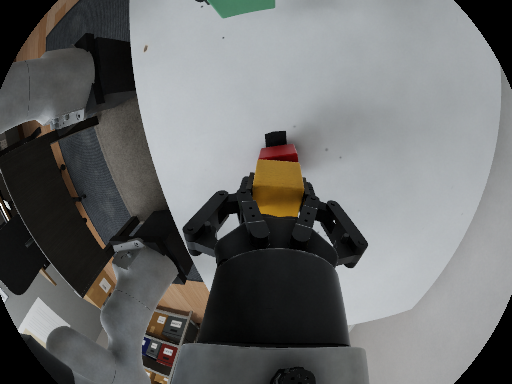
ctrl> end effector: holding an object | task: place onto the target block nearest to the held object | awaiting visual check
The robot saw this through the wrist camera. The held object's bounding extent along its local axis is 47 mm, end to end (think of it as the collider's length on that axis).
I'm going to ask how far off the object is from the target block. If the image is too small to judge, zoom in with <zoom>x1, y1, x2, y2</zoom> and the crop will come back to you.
<zoom>220, 130, 320, 230</zoom>
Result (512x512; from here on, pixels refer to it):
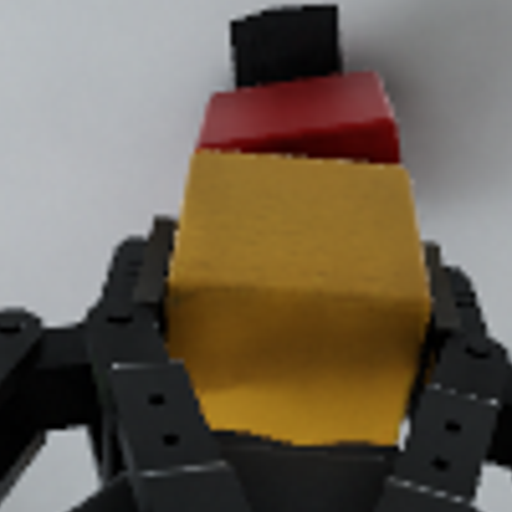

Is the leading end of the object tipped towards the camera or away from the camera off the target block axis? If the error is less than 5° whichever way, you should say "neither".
towards

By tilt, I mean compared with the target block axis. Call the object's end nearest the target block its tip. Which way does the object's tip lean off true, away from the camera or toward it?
Toward

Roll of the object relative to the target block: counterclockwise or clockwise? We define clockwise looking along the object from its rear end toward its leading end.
clockwise

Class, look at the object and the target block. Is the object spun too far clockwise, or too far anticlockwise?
clockwise

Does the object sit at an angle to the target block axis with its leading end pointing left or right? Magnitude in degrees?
right, 1°

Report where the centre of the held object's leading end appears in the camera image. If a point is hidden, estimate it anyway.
(291,242)

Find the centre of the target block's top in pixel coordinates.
(308,230)

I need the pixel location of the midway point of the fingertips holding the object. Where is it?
(291,276)

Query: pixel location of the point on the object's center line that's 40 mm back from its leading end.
(289,363)

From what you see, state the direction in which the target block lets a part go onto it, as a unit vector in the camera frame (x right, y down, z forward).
[0.10, -0.49, 0.87]

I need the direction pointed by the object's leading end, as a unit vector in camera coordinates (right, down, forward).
[0.10, -0.65, 0.76]

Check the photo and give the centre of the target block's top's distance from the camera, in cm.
22.6 cm

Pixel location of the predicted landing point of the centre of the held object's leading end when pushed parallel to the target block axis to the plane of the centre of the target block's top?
(291,231)

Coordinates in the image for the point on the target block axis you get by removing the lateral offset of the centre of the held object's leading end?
(309,242)
